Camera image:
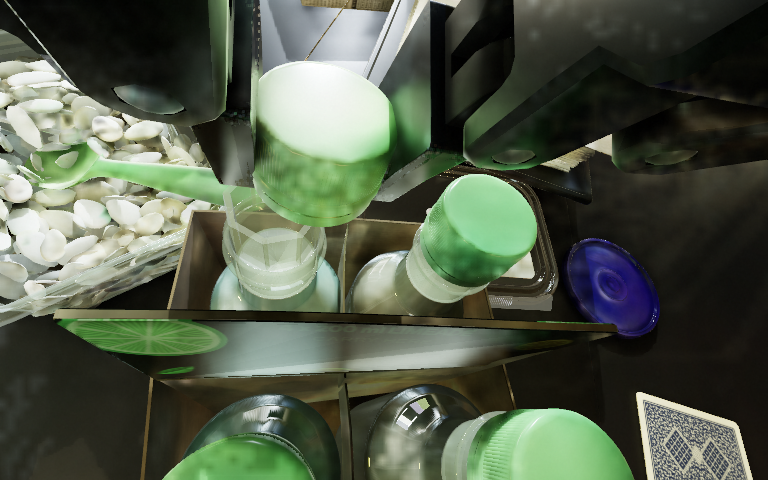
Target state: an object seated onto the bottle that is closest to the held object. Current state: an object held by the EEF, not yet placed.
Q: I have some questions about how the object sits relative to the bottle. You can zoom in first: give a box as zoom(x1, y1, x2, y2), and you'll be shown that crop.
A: zoom(190, 70, 490, 370)
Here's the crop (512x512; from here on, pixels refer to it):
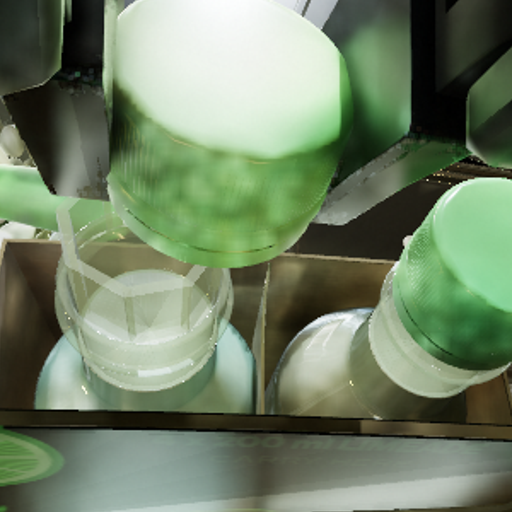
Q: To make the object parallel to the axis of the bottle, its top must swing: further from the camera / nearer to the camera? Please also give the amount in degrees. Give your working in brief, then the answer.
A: Lower end at (214, 180)
10 mm back along its center line: (227, 121)
If it were straight, that would be at (221, 122)
The difference has a component of 1.7 px further from the camera
At about 7.02 px/mm, that's 1.7 / 7.02 = 0.2 mm
Its top leans asin(0.2 / 10) = 1° that way, so its lower end points nearer to the camera
Final answer: 1° nearer
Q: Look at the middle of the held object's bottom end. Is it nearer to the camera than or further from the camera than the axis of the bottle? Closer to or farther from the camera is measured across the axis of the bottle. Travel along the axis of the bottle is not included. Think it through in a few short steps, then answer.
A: Lower end at (214, 180), bottle at (143, 225)
Gap along the axis ≈ 6.6 mm
Pushed straight on, it lands at (211, 212)
Its miss has a component of 17.0 px further from the camera
Scale that way ≈ 6.46 px/mm
Offset = 17.0 / 6.46 = 2.6 mm
Final answer: Further
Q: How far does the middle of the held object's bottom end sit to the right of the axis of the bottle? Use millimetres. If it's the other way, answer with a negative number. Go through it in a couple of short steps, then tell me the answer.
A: Lower end at (214, 180), bottle at (143, 225)
Gap along the axis ≈ 6.6 mm
Pushed straight on, it lands at (211, 212)
Its miss has a component of 67.7 px to the right
Scale that way ≈ 8.06 px/mm
Offset = 67.7 / 8.06 = 8.4 mm
Final answer: 8.4
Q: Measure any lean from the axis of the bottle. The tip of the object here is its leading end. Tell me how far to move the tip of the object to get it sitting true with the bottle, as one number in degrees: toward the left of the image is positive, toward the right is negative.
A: -4°
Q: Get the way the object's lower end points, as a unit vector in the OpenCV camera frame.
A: [-0.30, 0.49, 0.82]
